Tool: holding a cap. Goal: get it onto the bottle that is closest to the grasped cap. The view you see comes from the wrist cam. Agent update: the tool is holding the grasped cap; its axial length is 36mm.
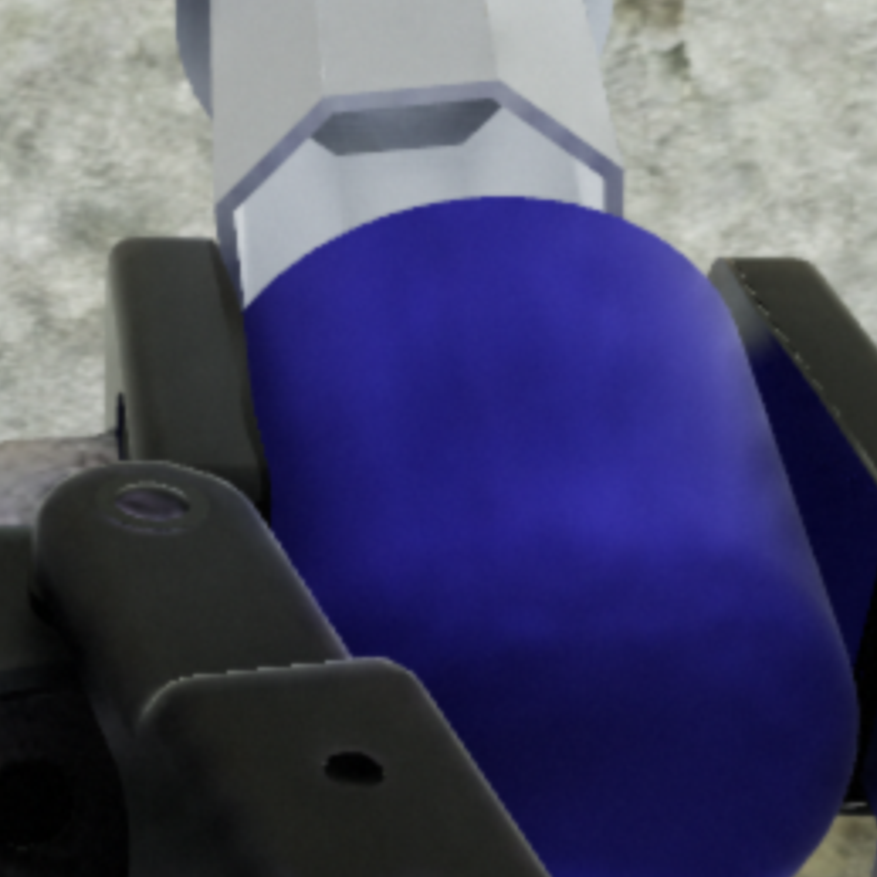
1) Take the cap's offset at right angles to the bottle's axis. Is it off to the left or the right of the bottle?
right
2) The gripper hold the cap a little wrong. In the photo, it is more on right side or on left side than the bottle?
Right side
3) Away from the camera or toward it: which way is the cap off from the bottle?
away
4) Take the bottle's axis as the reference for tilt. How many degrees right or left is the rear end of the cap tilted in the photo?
2° right.
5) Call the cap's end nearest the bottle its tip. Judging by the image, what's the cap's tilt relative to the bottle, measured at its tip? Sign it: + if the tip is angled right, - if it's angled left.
-2°
